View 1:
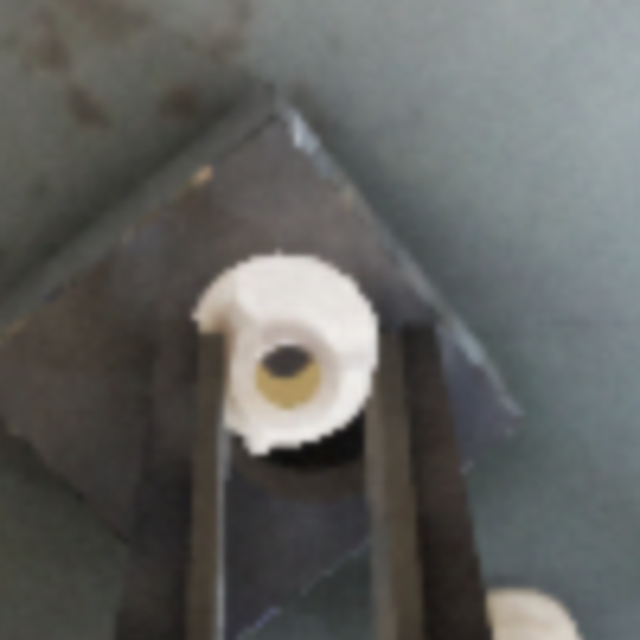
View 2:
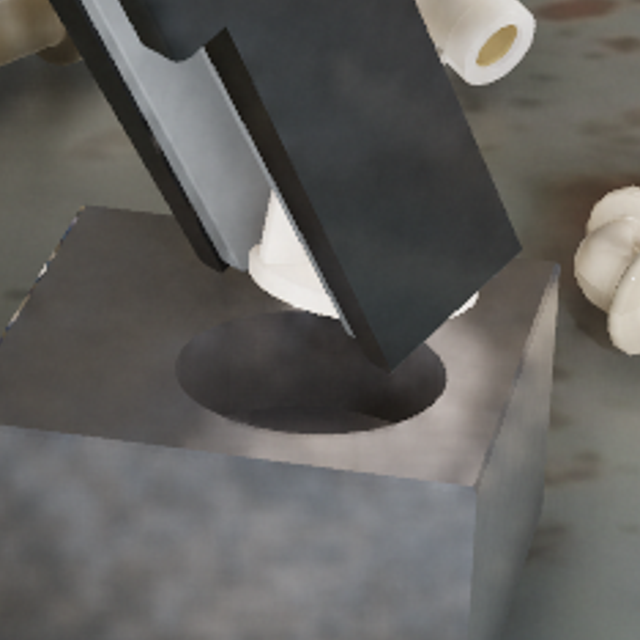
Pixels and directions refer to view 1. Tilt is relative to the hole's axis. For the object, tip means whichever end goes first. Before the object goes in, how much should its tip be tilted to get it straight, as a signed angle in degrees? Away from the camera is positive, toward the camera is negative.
-7°
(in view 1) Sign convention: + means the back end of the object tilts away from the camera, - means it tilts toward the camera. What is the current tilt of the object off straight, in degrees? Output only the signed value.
-7
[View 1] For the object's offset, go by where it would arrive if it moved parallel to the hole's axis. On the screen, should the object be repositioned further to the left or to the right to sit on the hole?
It should be repositioned further to the right.
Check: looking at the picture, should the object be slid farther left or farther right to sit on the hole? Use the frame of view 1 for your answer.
Farther right
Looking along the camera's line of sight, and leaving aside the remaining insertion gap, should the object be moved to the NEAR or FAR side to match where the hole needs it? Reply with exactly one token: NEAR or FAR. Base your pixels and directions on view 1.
FAR
